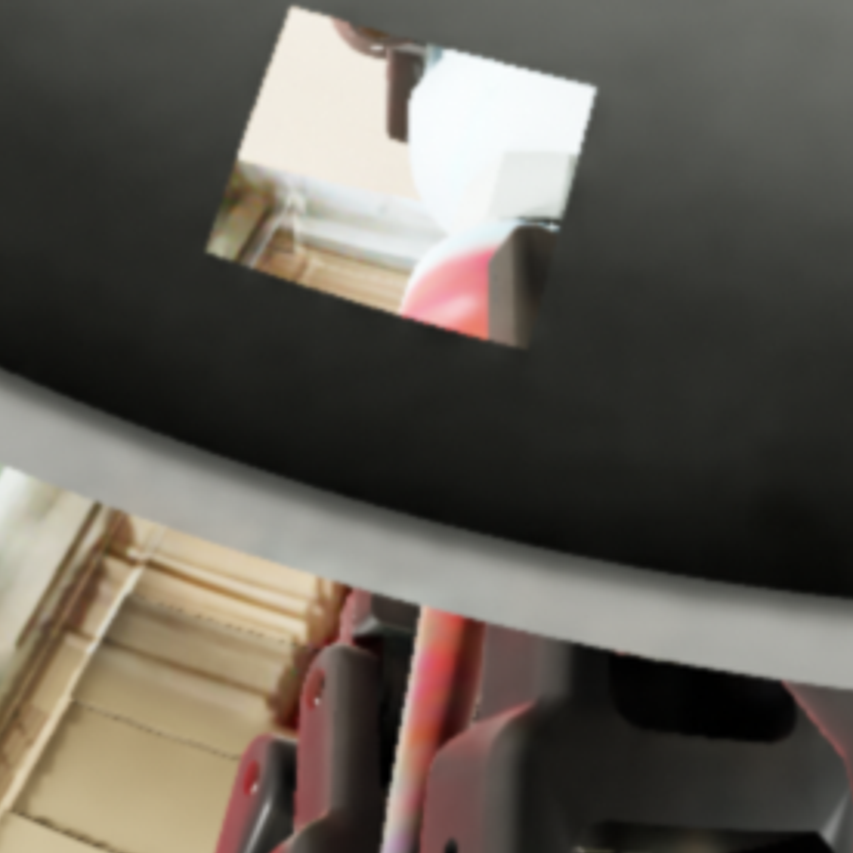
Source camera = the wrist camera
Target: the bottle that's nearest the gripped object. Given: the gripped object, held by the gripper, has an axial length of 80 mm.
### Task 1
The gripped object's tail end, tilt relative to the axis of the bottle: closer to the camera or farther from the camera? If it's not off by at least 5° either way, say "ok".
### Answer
closer

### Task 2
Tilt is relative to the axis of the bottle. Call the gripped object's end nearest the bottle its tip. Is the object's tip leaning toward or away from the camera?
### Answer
It's leaning away from the camera.

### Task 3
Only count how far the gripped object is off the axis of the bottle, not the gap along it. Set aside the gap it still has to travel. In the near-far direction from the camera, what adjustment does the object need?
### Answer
Move it farther from the camera.

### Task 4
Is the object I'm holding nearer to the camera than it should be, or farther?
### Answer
It's nearer than it should be.

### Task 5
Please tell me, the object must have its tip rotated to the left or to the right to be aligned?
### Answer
To the right.

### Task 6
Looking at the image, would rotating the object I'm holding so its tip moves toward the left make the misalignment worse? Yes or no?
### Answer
Yes
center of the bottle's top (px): (529, 279)
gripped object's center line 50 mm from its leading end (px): (461, 609)
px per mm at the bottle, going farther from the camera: 4.8

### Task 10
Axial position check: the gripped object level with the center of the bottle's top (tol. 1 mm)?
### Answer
no
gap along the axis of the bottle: 8.8 mm
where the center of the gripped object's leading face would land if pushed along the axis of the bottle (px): (526, 268)
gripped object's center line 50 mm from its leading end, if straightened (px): (440, 634)
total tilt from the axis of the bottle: 7.6°
